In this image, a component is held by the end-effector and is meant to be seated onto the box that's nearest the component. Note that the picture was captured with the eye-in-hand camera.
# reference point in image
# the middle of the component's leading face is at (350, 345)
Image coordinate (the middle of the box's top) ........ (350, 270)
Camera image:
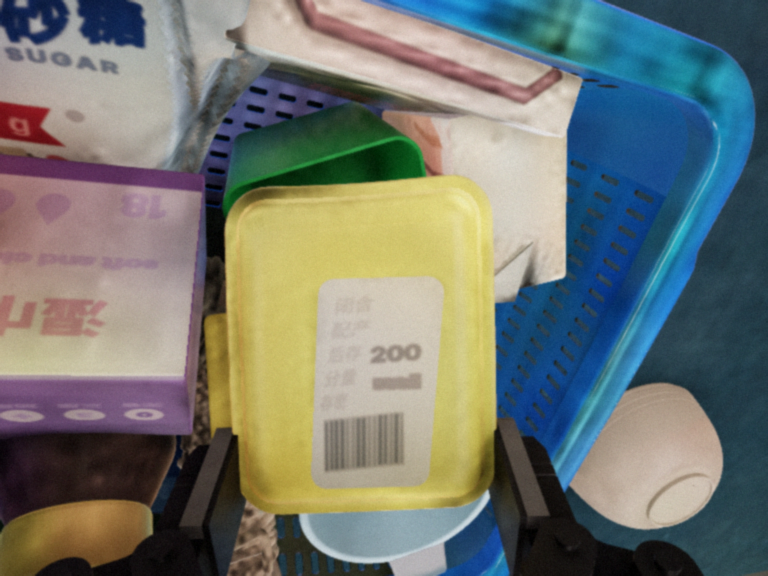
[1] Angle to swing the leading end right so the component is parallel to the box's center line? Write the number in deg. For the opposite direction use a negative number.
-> -5
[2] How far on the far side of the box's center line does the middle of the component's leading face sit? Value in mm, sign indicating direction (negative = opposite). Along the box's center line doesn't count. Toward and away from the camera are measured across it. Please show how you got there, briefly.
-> Leading end at (350, 345), box at (350, 270)
Gap along the axis ≈ 45.2 mm
Pushed straight on, it lands at (324, 270)
Its miss has a component of 9.4 px towards the camera
Scale that way ≈ 2.49 px/mm
Offset = 9.4 / 2.49 = 3.8 mm
Answer: -3.8
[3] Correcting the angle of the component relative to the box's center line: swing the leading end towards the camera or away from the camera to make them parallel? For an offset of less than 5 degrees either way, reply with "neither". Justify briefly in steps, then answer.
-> Leading end at (350, 345)
10 mm back along its center line: (347, 352)
If it were straight, that would be at (357, 367)
The difference has a component of 14.6 px towards the camera
At about 2.98 px/mm, that's 14.6 / 2.98 = 4.9 mm
Its rear end leans asin(4.9 / 10) = 29° that way, so its leading end points away from the camera
Answer: towards
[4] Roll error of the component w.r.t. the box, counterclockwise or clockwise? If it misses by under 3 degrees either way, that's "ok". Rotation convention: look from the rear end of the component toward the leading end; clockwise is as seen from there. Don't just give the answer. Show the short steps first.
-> Across its leading end, its midline runs from (208, 351) to (492, 340)
Matched to the box, that would run from (214, 384) to (487, 306)
So it's rolled about 14° clockwise
Answer: clockwise
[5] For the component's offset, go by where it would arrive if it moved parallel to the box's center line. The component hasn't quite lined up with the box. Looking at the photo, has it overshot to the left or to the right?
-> It has overshot to the left.
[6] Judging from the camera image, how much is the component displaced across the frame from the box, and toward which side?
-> 8.3 mm toward the left
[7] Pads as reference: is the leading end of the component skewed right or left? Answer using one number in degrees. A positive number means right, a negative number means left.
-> 1
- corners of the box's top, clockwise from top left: (211, 189), (417, 127), (455, 332), (295, 387)
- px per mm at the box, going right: 2.8
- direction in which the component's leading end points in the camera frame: [0.00, -0.07, 1.00]
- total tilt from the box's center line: 30 degrees
